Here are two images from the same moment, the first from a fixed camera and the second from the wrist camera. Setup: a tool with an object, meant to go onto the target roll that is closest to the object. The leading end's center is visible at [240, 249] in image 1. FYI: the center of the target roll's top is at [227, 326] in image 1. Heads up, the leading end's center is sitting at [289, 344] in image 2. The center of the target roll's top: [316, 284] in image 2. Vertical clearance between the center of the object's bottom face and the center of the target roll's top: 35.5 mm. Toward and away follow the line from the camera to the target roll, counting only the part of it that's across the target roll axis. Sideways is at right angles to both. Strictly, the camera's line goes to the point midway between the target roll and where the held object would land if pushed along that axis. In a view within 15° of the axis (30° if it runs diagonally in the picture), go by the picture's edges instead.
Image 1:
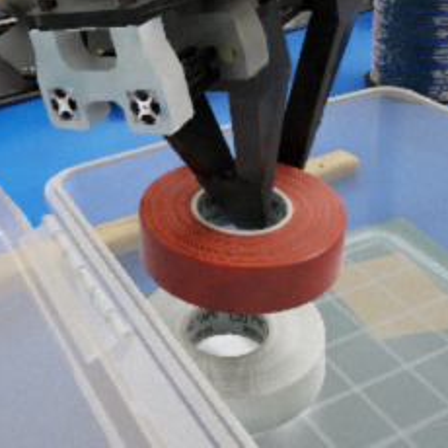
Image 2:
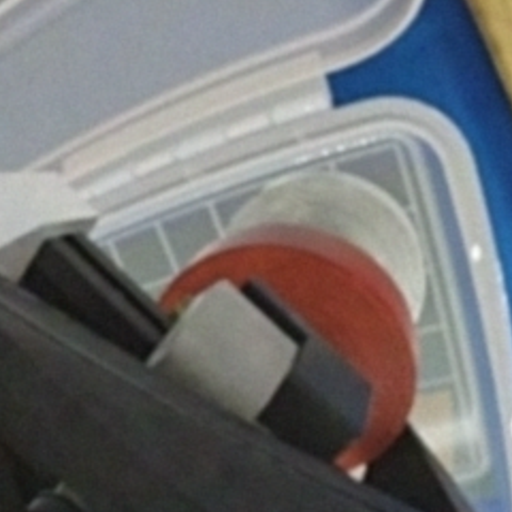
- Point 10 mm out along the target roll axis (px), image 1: [226, 304]
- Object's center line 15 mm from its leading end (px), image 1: [241, 213]
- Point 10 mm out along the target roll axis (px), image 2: [312, 294]
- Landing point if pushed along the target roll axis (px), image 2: [308, 298]
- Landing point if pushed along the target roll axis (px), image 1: [242, 329]
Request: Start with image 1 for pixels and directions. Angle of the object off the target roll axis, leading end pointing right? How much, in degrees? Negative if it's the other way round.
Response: -3
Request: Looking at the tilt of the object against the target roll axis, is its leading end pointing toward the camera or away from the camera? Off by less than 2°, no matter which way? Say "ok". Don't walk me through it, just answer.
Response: ok
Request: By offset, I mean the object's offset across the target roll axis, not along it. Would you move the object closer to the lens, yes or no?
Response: No
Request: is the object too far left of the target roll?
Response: no
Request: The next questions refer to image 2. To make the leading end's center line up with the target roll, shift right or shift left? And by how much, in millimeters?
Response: Right, 0.7 mm
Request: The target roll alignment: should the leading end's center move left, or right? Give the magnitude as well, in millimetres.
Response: Right, 0.7 mm
